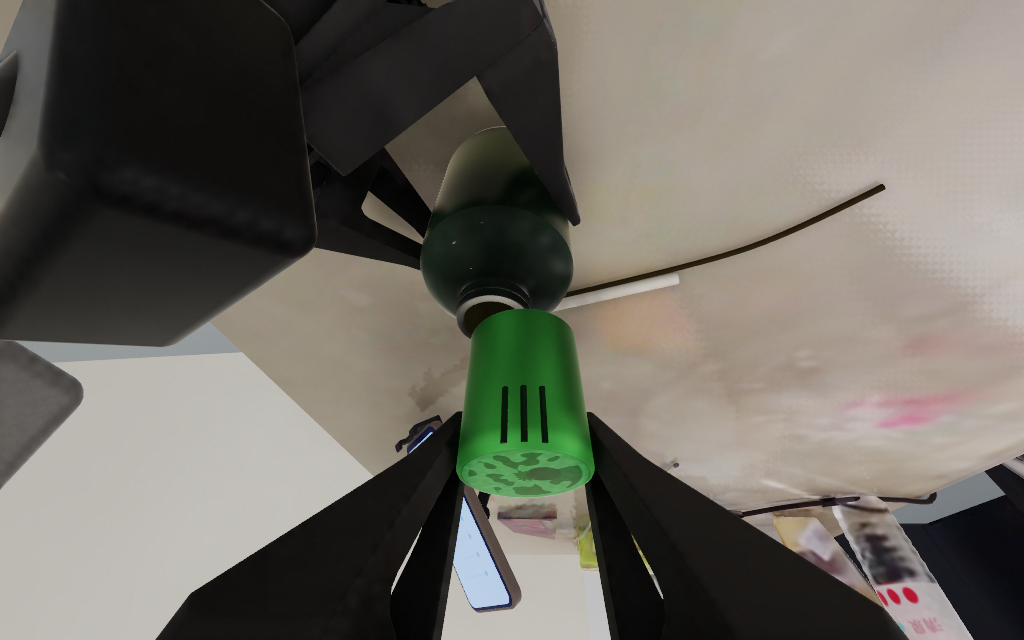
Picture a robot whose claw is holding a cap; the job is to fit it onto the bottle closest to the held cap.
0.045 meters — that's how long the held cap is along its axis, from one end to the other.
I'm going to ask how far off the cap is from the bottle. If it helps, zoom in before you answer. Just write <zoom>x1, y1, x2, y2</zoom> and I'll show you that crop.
<zoom>400, 250, 660, 510</zoom>
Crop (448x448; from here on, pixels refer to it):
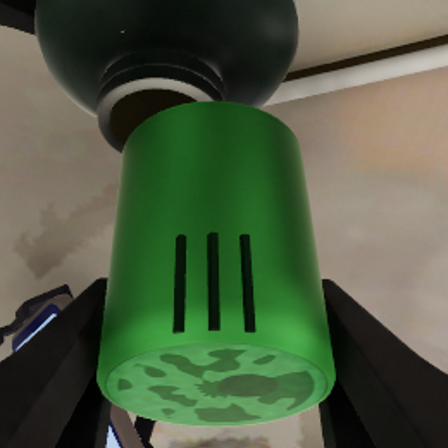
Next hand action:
Shift the cap 10.8 mm to the left and 6.2 mm nearer to the camera. Then guide it straight on.
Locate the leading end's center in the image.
[211, 163]
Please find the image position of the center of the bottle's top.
[159, 127]
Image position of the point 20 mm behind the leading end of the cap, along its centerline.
[213, 248]
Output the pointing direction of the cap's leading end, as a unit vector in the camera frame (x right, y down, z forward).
[0.01, -0.72, 0.69]
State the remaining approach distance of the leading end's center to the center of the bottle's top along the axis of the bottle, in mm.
3.5 mm
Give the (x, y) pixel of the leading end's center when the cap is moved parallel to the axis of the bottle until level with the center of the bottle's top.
[211, 150]
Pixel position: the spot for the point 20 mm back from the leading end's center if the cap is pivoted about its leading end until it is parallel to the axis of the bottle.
[211, 248]
